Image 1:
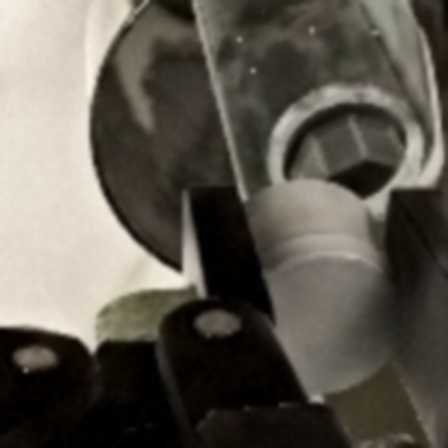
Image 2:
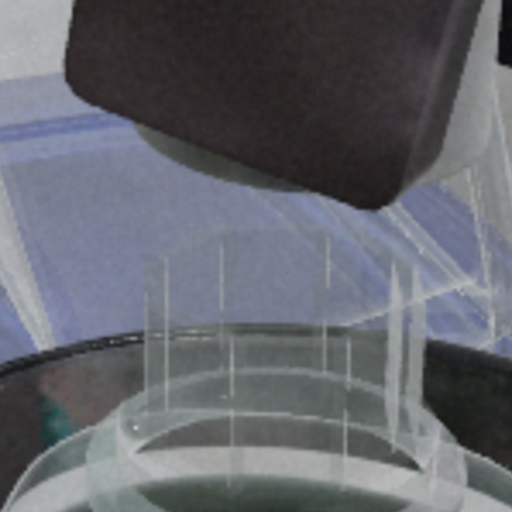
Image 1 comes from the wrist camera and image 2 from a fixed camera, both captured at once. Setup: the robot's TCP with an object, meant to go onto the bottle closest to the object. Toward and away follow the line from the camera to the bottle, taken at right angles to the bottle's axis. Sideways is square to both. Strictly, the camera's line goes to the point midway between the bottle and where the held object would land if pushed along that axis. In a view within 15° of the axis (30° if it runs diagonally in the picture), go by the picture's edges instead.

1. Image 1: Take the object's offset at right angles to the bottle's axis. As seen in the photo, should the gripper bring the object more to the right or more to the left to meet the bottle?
It should bring it more to the right.
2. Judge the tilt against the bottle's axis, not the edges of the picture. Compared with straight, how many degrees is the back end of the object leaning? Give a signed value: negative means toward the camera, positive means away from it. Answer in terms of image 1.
-2°
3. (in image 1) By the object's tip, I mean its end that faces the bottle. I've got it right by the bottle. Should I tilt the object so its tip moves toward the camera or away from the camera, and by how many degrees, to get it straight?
Tip toward the camera, 2°
